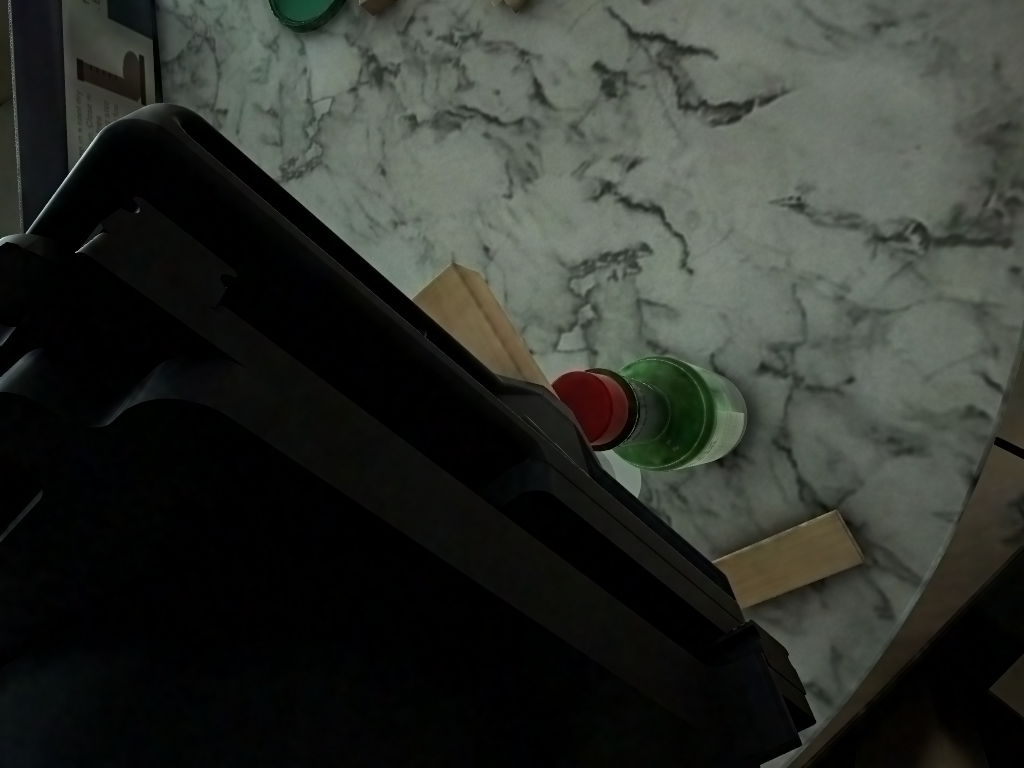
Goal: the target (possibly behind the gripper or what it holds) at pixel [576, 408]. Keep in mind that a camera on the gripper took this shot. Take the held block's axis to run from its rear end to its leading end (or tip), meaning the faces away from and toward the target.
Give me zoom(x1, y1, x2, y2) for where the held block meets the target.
zoom(290, 240, 750, 700)
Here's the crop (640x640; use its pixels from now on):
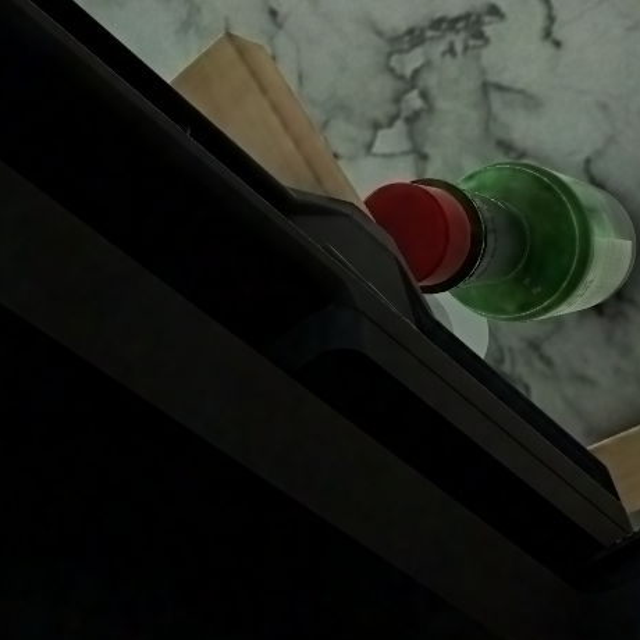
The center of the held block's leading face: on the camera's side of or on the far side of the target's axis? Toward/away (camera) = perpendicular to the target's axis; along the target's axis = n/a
far side
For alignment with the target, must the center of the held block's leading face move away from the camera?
no
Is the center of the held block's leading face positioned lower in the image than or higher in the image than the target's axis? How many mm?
lower, 0.5 mm
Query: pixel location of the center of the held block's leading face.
[310, 231]
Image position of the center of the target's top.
[398, 233]
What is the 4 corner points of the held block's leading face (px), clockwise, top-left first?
[178, 119], [264, 44], [466, 363], [360, 432]
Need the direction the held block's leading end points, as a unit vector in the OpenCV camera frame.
[0.45, 0.05, 0.89]
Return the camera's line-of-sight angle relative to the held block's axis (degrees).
27 degrees
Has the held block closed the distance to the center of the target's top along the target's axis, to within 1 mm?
no
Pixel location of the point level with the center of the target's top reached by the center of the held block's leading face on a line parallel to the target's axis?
[365, 234]
